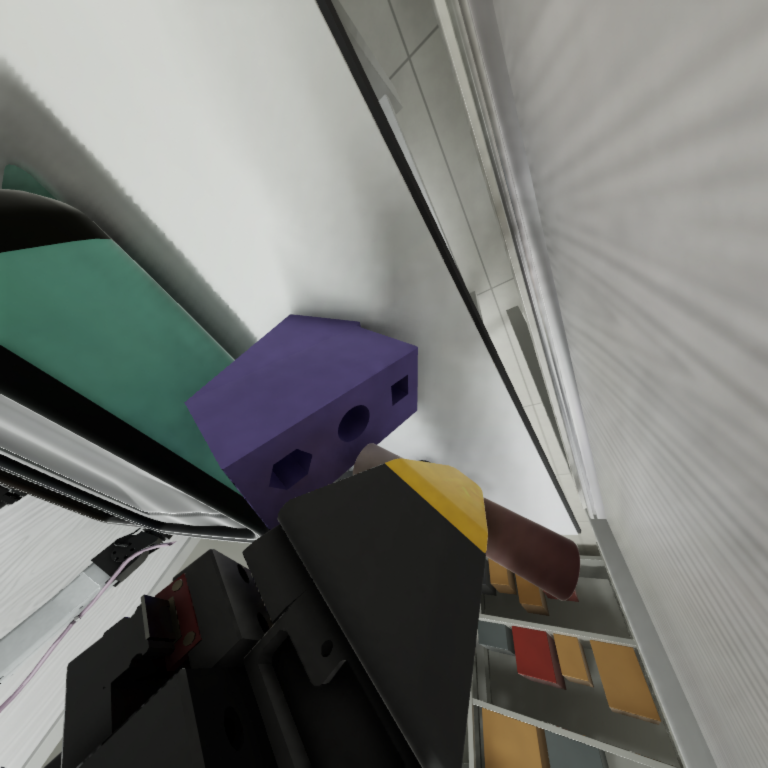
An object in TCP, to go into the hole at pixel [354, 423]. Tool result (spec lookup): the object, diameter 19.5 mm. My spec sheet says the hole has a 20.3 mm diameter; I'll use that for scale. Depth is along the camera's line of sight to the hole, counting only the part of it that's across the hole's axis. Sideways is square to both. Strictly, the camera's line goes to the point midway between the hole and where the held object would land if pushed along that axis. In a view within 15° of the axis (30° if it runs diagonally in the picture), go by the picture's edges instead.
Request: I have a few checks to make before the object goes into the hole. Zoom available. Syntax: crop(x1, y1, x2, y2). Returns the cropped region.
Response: crop(300, 380, 430, 510)
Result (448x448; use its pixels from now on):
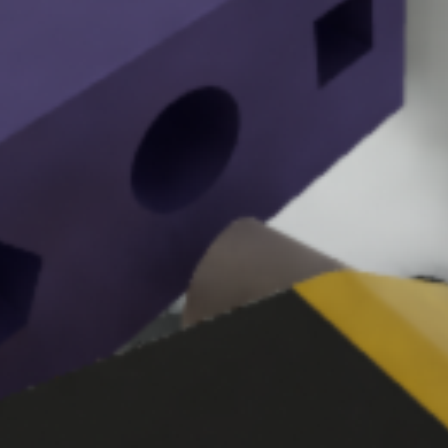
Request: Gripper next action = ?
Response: Tilt the object's tail end 9.7 deg down in the image and 8.8 deg closer to the camera, pivoting on its leading end. Move the object 11.6 mm up in the image and 12.9 mm closer to the camera. Then push it straight in.
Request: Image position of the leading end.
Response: (219, 277)
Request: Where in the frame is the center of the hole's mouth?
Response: (188, 150)
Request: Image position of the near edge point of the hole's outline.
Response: (153, 120)
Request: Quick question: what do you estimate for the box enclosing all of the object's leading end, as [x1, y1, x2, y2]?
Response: [178, 215, 255, 342]
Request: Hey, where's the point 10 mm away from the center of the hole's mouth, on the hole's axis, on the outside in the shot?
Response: (235, 184)
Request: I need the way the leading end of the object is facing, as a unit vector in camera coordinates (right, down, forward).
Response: [-0.85, -0.31, 0.42]
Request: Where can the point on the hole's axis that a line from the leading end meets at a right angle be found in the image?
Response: (230, 180)
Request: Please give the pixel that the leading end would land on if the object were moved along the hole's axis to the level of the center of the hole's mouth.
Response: (180, 245)
